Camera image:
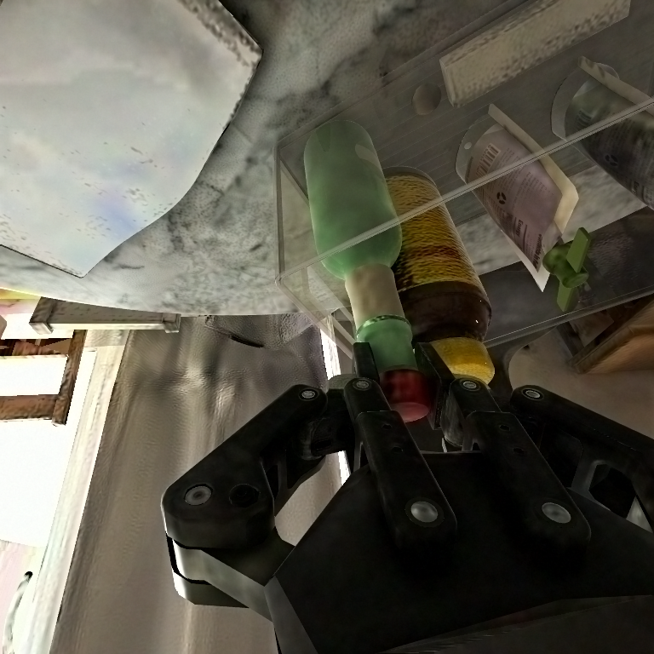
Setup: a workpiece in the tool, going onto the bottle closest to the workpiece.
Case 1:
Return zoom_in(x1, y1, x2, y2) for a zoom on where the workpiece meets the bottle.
zoom_in(310, 320, 430, 440)
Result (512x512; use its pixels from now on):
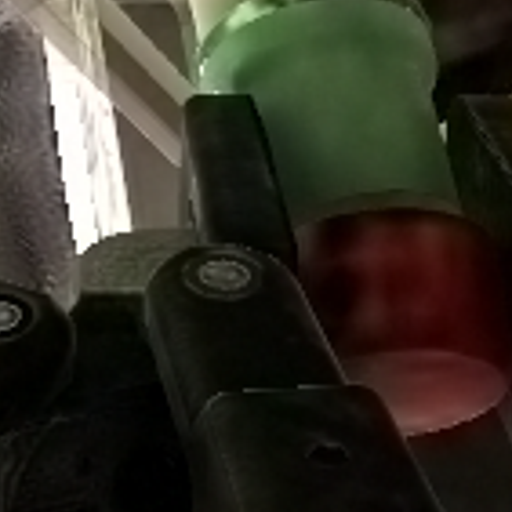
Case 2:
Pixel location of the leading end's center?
[370, 265]
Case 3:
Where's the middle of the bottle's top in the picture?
[359, 245]
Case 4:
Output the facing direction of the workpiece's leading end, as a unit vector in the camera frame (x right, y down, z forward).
[-0.03, -0.82, 0.58]
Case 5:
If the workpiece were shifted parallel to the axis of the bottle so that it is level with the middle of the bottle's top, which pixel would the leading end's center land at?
[357, 213]
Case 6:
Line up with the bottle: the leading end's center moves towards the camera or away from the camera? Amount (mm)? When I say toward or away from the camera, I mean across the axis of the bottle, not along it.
away, 7 mm
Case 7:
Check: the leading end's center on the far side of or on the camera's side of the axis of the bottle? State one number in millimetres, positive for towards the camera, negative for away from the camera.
7
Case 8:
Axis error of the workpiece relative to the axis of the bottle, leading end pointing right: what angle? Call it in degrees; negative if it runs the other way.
5
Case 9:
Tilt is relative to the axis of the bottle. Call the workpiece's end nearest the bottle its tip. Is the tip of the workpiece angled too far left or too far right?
Too far right
